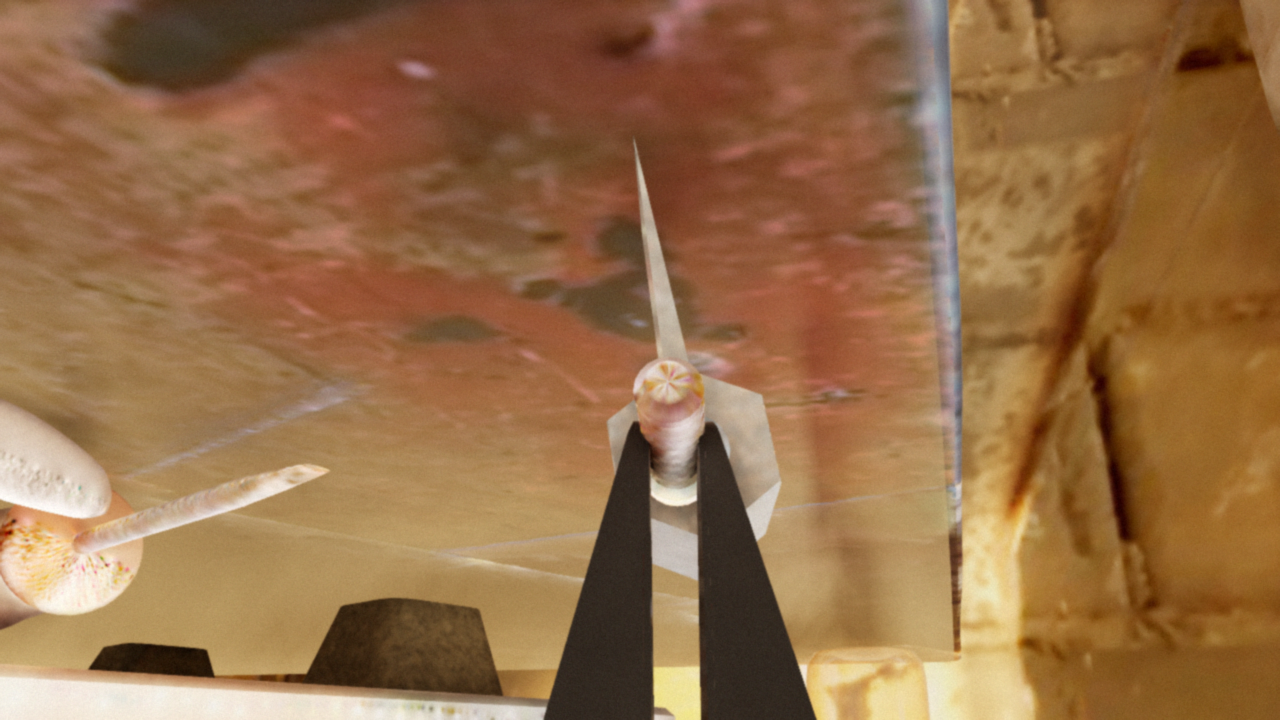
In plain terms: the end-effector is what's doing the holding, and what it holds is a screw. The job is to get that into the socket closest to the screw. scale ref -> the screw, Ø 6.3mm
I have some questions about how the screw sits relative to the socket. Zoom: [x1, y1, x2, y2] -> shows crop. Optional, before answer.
[540, 320, 830, 610]
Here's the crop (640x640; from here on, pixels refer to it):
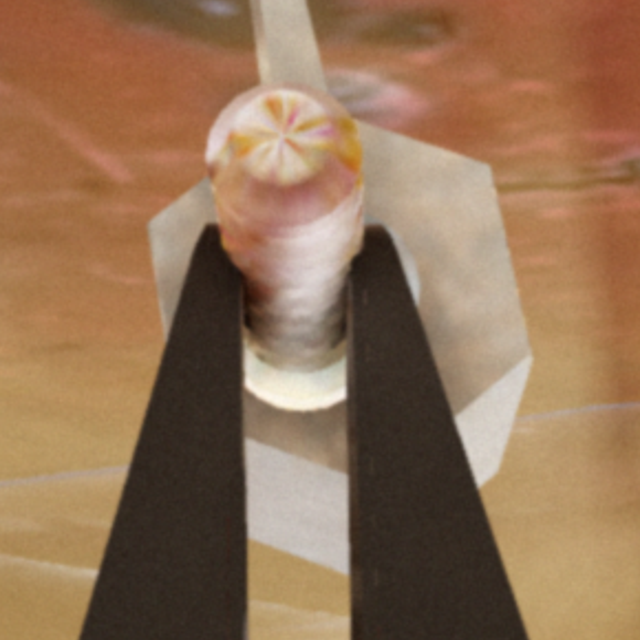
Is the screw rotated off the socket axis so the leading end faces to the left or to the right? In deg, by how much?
Right, 0.9°
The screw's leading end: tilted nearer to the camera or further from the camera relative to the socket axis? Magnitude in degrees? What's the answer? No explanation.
Nearer, 0.7°
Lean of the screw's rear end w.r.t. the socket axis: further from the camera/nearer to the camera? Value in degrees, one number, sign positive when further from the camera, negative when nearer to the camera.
0.7
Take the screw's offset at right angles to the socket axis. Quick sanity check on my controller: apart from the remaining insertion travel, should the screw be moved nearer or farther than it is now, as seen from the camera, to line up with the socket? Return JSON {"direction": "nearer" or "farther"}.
{"direction": "farther"}
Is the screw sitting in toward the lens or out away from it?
in
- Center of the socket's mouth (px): (336, 286)
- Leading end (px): (303, 342)
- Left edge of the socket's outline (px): (253, 287)
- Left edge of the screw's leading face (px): (226, 344)
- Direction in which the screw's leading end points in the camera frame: [0.06, 0.38, 0.92]
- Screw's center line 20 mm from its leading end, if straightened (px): (296, 181)
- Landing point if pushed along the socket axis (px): (304, 357)
